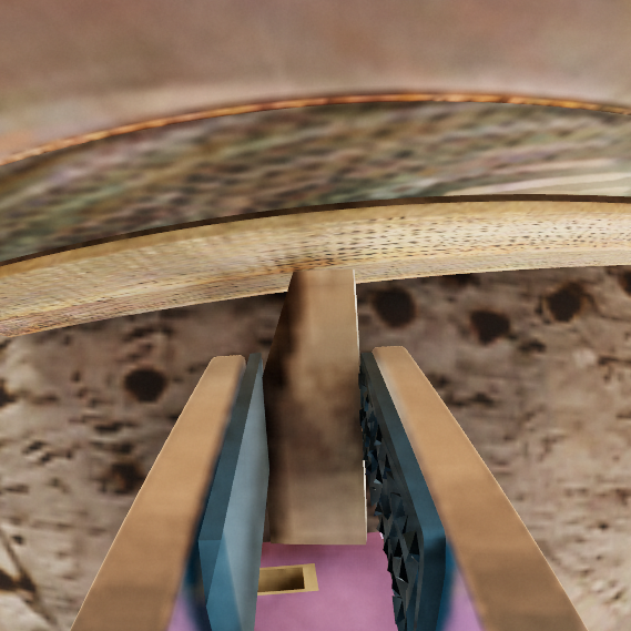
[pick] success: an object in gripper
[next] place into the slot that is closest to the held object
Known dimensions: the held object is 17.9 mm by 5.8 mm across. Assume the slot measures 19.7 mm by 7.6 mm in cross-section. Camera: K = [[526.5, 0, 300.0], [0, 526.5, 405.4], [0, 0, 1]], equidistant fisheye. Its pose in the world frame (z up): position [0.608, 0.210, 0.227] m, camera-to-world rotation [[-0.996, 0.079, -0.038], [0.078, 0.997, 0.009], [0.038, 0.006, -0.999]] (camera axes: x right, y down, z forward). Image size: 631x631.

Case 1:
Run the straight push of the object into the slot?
No. Roll the object 11 degrees anticlockwise, as seen from its back end. Shift the object 14 mm to the left and 5 mm toward the viewer. Then push it straight in.
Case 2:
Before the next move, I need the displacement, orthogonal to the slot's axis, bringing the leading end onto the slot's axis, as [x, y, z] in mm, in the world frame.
[13.6, 1.4, 5.5]
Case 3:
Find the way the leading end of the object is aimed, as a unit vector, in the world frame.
[0.00, 0.97, -0.23]
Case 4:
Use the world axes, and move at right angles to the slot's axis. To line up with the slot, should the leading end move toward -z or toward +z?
+z
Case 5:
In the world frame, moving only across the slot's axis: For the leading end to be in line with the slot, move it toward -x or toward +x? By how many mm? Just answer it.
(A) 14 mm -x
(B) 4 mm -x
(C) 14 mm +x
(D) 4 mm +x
C
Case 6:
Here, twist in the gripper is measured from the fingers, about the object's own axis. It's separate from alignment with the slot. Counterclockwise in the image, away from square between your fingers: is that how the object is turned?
No
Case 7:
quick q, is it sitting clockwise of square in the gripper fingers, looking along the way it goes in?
yes
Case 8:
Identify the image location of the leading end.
(319, 537)
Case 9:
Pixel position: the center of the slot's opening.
(250, 581)
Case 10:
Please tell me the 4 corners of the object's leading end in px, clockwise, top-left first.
(276, 530), (367, 530), (366, 544), (270, 544)
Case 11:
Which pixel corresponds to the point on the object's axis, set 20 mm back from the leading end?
(314, 438)
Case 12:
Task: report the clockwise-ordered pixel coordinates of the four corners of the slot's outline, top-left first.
(200, 573), (302, 566), (305, 588), (196, 595)
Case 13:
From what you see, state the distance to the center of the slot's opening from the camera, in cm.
10.0 cm
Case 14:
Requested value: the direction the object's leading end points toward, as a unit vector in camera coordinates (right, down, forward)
[0.06, 0.97, 0.24]
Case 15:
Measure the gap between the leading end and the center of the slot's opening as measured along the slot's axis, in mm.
5
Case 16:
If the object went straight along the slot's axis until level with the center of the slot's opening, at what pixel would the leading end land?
(321, 560)
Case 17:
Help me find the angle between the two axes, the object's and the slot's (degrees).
1
